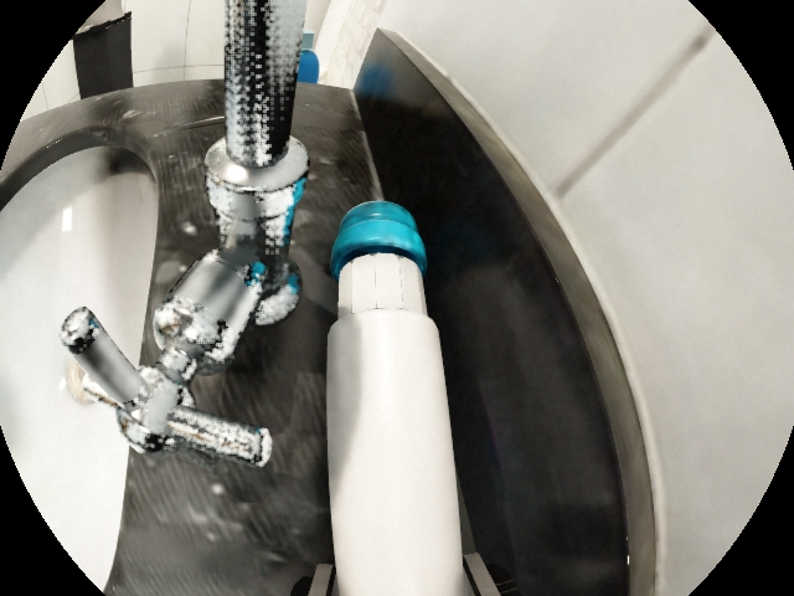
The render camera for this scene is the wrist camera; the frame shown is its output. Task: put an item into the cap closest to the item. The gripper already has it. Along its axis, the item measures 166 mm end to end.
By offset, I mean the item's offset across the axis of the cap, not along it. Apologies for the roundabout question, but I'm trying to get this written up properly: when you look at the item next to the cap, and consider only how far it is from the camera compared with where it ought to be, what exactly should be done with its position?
Move it closer to the camera
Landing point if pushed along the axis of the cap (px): [380, 275]
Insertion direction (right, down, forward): [-0.05, -0.87, 0.49]
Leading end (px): [380, 278]
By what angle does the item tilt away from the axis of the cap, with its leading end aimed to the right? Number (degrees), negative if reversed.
-1
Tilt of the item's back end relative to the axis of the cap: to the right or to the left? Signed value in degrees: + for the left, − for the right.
-1
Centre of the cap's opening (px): [379, 273]
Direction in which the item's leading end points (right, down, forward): [-0.07, -0.87, 0.49]
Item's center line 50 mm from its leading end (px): [387, 404]
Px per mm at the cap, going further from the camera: 1.4
